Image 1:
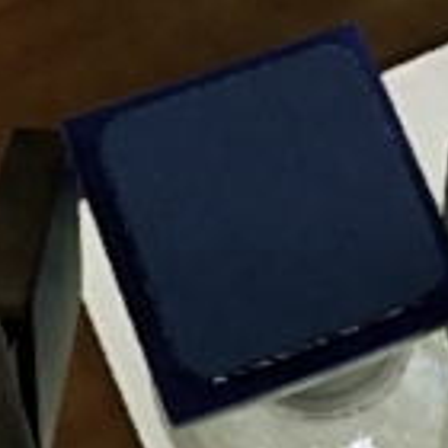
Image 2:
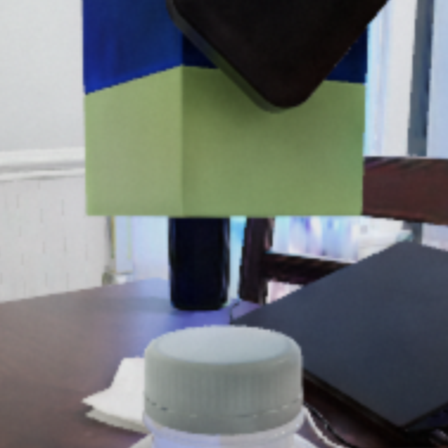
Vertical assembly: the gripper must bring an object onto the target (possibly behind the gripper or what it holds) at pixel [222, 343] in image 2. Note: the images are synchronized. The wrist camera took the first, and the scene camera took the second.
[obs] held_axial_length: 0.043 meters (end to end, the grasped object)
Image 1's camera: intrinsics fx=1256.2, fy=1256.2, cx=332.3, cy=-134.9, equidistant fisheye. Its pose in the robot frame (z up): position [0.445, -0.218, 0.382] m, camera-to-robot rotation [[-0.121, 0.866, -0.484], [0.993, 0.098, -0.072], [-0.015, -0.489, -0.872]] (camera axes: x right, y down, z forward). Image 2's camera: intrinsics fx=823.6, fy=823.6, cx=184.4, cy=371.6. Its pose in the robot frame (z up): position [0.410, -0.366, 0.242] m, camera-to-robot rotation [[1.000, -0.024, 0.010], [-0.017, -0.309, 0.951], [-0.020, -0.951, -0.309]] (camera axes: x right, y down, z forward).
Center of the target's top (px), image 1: x=316, y=317
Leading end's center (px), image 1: x=251, y=273
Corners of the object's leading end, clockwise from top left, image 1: x=89, y=199, x=321, y=118, x=416, y=343, x=177, y=435
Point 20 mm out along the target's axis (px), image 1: x=311, y=293
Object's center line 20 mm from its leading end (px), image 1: x=258, y=247
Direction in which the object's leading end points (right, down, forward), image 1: [-0.10, 0.45, 0.88]
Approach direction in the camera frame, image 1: [0.01, 0.49, 0.87]
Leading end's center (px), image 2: x=217, y=216
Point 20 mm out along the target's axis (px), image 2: x=221, y=229
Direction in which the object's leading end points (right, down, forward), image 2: [0.00, 0.98, 0.19]
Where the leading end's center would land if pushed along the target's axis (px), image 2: x=218, y=356
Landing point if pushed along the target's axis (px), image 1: x=263, y=303

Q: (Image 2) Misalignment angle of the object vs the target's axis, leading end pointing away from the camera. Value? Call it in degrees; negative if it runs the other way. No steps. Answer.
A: -7

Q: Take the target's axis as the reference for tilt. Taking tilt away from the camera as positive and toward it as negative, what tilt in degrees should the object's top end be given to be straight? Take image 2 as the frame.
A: -7°

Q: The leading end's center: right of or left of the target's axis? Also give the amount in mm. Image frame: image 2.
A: 1 mm left

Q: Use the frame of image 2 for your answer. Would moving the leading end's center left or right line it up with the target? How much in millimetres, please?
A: 1 mm right

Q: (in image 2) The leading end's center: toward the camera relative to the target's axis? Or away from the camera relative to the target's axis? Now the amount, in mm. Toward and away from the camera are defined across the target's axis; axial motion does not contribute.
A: 8 mm toward

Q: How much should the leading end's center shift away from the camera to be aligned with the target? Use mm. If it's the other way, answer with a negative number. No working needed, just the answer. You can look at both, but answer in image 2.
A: 8

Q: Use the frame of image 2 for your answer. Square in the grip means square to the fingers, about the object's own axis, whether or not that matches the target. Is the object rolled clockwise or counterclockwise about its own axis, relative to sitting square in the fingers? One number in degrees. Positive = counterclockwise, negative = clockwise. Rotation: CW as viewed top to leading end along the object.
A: 21

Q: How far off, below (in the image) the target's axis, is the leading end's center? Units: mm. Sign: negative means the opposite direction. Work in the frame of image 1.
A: -2

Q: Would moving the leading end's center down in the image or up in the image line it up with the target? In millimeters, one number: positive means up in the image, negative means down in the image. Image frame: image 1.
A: -2

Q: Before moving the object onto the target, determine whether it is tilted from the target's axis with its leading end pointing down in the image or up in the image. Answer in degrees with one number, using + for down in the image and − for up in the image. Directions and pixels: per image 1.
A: -2
